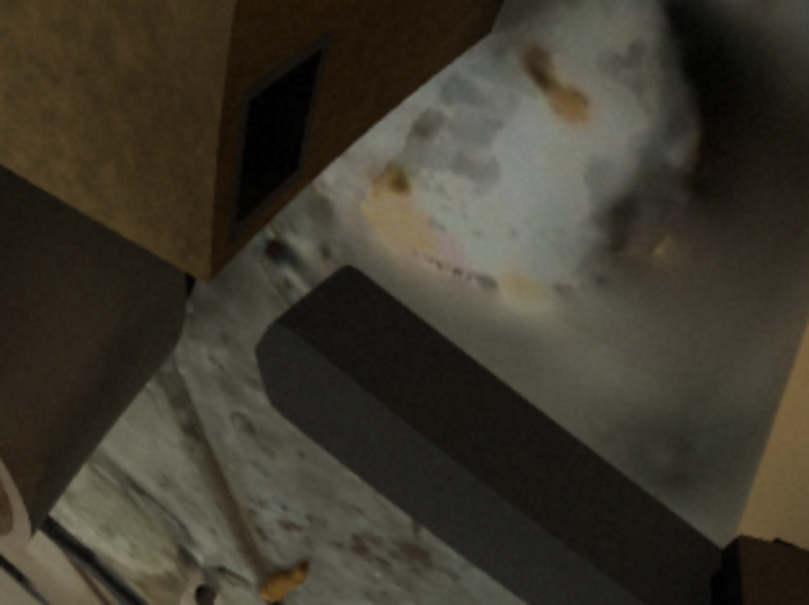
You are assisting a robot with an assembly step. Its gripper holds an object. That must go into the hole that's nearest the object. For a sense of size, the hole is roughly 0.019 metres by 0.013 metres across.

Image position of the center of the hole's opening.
[276, 138]
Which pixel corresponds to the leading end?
[288, 321]
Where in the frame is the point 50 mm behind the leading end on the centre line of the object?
[608, 567]
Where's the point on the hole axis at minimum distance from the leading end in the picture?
[347, 176]
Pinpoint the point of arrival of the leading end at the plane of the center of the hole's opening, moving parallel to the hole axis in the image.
[222, 284]
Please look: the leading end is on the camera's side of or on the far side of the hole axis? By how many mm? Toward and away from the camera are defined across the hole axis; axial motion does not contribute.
Far side, 8 mm
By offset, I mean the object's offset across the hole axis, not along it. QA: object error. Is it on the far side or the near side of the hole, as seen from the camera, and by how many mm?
Far side, 8 mm
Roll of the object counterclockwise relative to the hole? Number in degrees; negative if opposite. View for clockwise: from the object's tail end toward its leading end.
+1
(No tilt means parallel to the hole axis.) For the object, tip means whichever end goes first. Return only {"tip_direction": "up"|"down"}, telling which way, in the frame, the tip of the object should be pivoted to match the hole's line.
{"tip_direction": "down"}
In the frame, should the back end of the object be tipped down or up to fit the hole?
up
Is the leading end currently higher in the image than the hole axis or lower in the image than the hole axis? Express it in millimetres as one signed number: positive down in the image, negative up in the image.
+18
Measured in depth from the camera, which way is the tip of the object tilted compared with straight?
Away from the camera
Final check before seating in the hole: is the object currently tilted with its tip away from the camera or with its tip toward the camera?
It is tilted with its tip 6° away from the camera.
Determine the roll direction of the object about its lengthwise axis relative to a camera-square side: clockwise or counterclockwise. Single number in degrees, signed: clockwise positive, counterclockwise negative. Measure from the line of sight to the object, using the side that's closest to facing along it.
+31
